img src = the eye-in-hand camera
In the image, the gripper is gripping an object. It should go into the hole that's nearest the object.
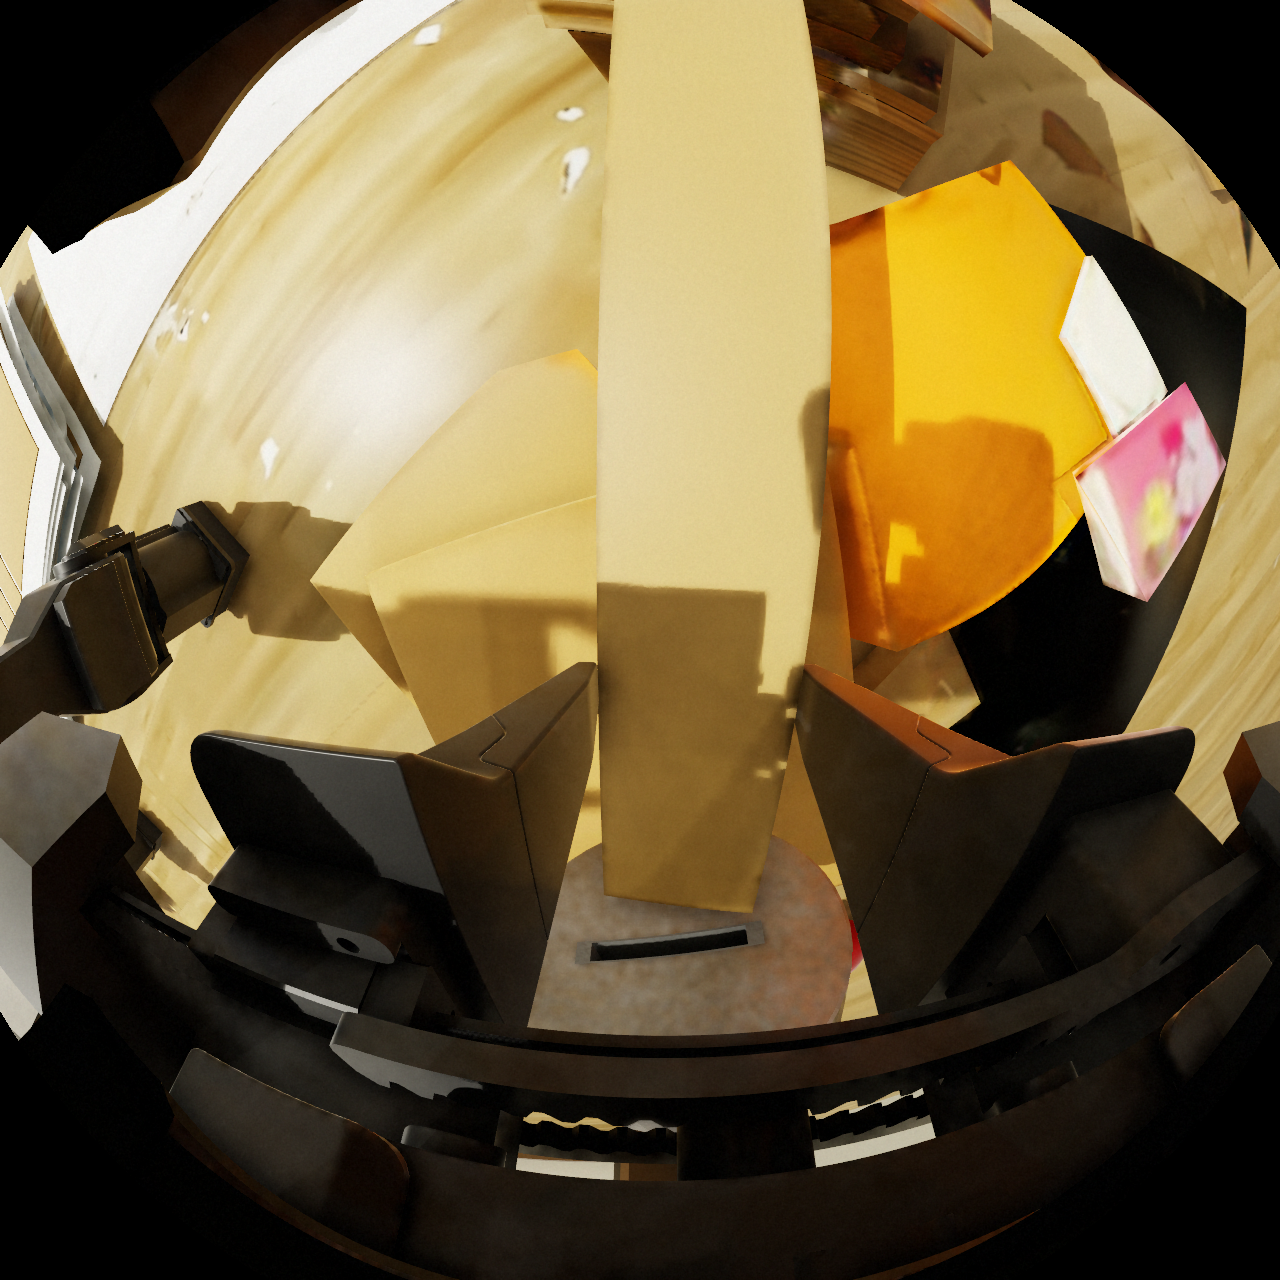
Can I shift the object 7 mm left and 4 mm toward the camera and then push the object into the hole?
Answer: No. Swing the object's tail end 15° left, pivoting on its leading end. Turn it 10° counterclockwise, as seen from its tail end. Then make that move, and guide it straight in.

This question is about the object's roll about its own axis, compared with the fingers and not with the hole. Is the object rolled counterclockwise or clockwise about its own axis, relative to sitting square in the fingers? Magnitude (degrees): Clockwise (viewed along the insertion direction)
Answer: 10° clockwise

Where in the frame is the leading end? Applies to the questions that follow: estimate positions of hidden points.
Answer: [677, 904]

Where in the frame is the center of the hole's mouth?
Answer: [667, 945]

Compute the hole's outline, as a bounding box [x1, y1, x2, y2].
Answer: [589, 925, 748, 961]

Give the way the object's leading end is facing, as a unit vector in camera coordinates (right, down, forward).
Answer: [-0.02, 0.92, 0.38]

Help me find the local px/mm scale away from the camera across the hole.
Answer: 2.6

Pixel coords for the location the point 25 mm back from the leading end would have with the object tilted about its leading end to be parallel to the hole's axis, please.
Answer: [660, 852]

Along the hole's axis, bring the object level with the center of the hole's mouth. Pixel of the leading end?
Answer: [685, 928]

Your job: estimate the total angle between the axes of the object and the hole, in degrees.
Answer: 15
